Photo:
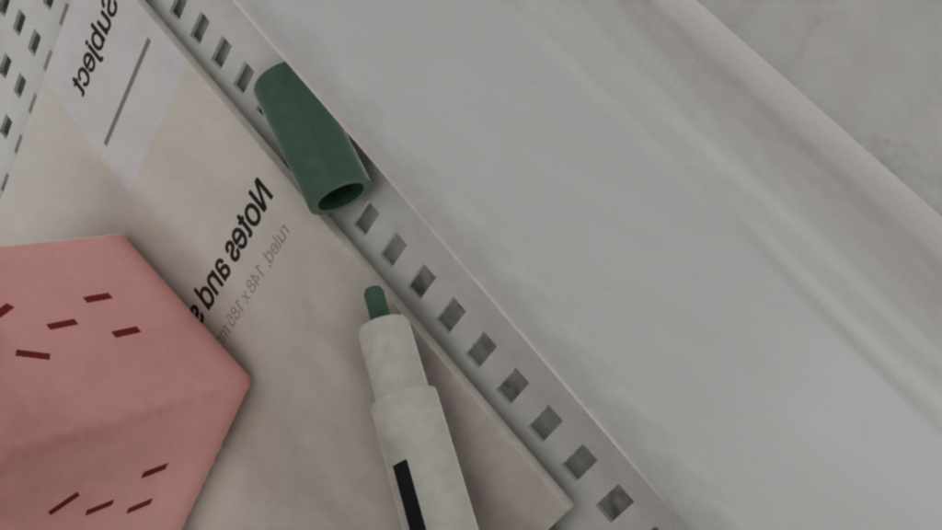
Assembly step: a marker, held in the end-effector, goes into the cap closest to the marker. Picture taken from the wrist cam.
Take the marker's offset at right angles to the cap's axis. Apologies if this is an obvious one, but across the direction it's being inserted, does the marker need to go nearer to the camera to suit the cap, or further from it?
further
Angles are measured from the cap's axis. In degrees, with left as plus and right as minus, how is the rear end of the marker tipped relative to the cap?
+9°
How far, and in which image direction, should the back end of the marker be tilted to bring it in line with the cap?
9° to the right
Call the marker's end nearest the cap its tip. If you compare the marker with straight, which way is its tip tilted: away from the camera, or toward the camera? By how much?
Away from the camera, 11 degrees
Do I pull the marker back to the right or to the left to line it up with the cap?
right
